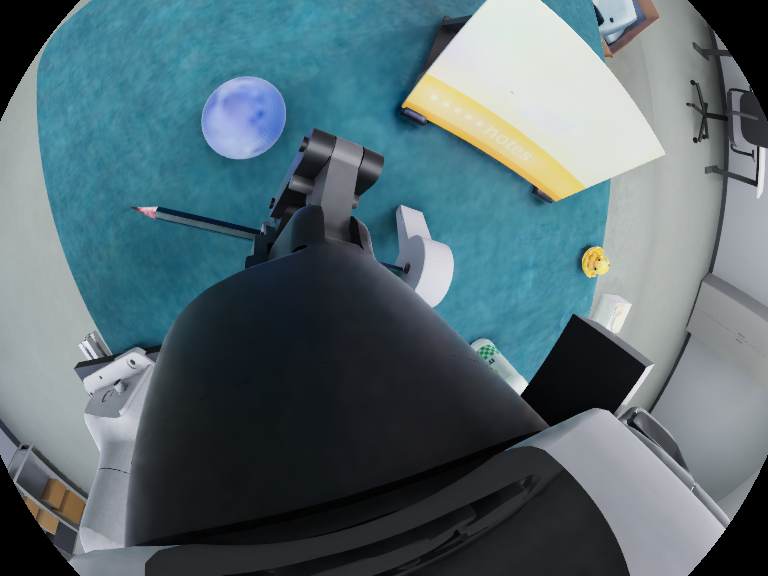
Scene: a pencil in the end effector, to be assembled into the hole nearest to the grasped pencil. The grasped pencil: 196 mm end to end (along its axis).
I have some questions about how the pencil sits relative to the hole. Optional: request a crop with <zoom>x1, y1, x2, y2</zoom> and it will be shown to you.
<zoom>360, 220, 460, 320</zoom>
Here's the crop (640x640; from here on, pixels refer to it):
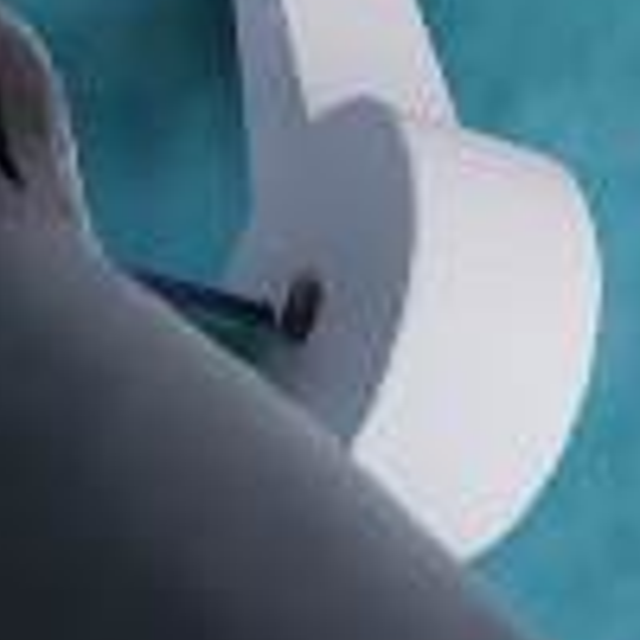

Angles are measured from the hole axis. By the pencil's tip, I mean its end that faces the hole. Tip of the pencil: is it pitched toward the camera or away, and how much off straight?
Away, 9°

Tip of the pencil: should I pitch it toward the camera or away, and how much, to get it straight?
Toward, 9°

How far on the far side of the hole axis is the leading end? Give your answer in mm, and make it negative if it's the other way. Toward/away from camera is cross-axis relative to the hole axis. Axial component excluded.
2.5

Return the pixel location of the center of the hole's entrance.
x=302, y=307

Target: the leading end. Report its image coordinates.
x=261, y=337

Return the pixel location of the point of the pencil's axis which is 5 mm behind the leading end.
x=226, y=328

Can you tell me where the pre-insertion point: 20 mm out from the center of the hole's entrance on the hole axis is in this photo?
x=147, y=265

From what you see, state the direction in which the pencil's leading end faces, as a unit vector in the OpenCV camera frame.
[0.84, 0.19, 0.50]

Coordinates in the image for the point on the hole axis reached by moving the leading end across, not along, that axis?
x=279, y=301

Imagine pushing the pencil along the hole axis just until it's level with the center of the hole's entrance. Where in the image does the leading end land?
x=283, y=343
